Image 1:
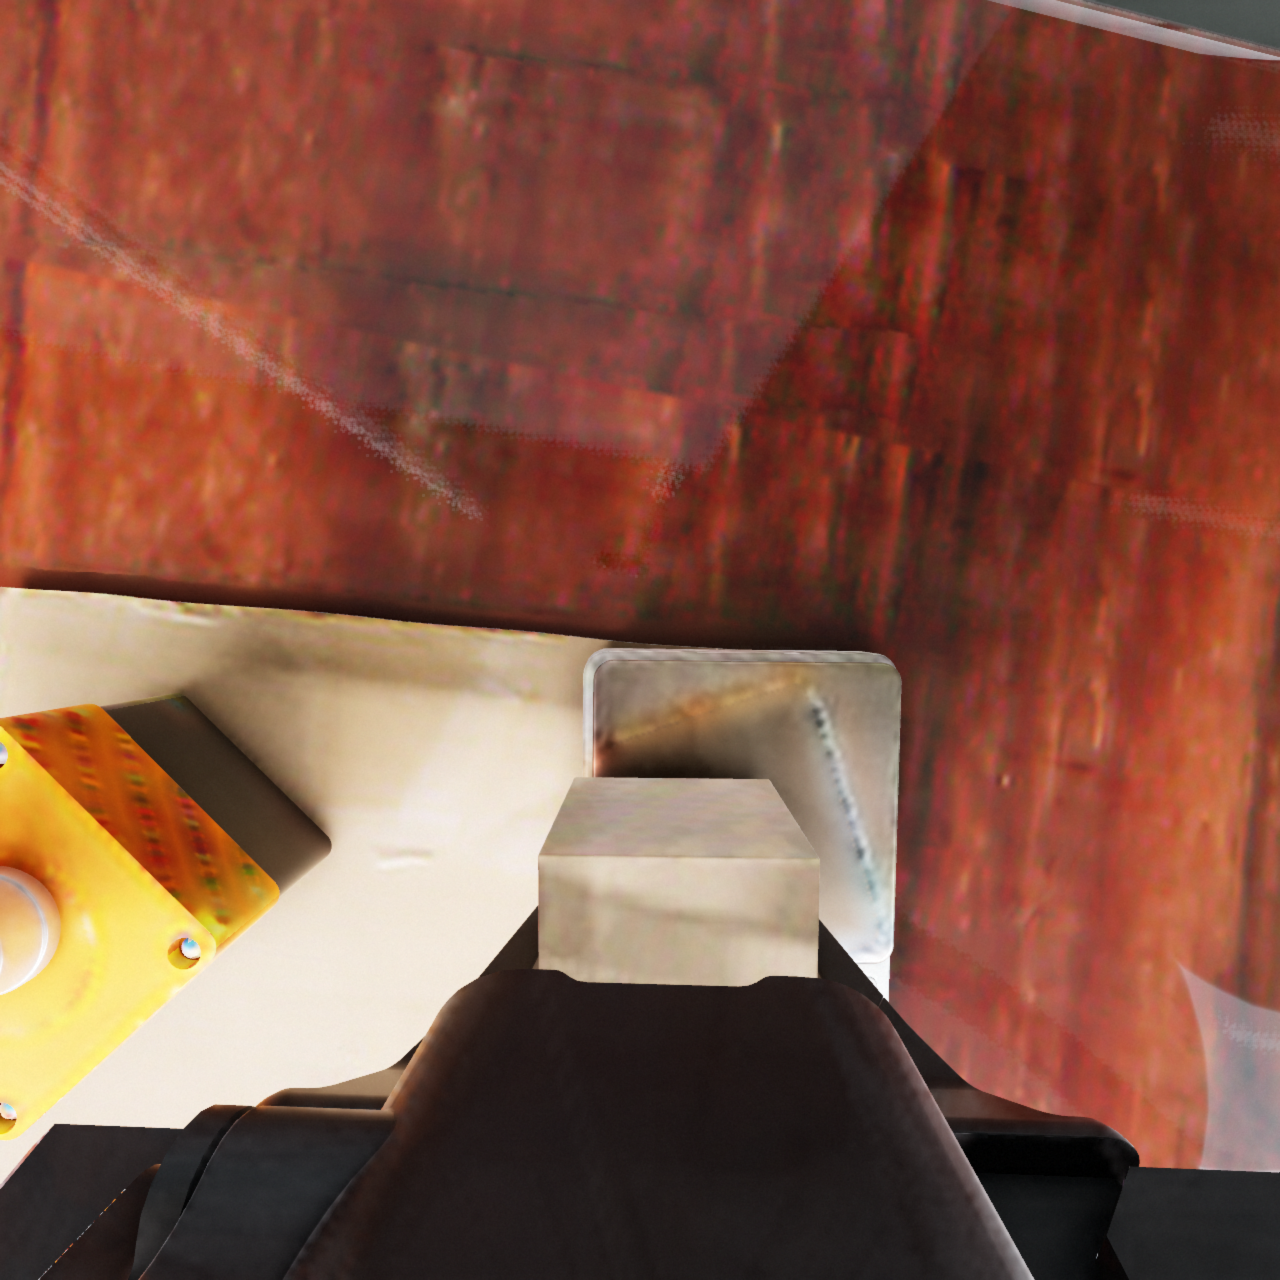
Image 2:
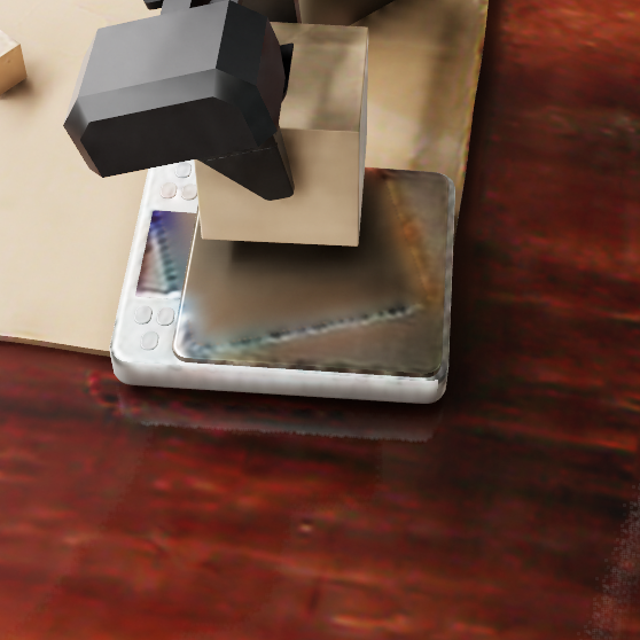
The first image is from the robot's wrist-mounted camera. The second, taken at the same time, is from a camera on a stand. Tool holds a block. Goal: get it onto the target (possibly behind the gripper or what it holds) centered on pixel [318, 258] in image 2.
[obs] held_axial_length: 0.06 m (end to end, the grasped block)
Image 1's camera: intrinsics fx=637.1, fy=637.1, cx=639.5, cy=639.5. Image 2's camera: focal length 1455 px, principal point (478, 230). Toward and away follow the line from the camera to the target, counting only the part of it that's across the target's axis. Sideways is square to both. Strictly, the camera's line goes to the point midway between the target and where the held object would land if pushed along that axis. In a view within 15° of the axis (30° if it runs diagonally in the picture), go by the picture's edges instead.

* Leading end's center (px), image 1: (670, 873)
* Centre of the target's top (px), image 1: (747, 815)
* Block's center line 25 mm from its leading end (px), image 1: (673, 913)
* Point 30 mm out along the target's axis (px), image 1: (770, 849)
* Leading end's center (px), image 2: (287, 188)
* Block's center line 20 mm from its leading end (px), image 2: (285, 151)
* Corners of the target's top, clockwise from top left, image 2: (206, 153), (450, 171), (442, 374), (168, 356)
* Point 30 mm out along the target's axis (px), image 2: (318, 208)
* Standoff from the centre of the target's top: 10 mm
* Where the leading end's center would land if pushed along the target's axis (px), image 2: (287, 205)
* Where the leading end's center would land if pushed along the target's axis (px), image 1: (667, 860)
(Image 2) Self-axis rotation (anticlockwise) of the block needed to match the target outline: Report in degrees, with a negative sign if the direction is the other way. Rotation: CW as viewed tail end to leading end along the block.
-1
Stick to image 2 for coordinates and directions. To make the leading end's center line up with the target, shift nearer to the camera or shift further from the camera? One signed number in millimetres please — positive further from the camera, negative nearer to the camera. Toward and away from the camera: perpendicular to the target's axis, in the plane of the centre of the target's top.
-27
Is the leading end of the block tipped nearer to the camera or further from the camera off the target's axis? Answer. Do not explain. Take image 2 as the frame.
Nearer
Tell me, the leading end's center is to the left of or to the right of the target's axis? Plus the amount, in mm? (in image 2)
12 mm left
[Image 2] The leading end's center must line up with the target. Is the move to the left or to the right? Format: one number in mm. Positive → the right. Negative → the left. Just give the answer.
+12
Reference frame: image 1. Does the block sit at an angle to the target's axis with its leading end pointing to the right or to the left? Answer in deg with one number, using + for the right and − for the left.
+4
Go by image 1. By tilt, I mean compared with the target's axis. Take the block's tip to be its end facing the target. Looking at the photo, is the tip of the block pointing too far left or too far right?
It's pointing too far right.
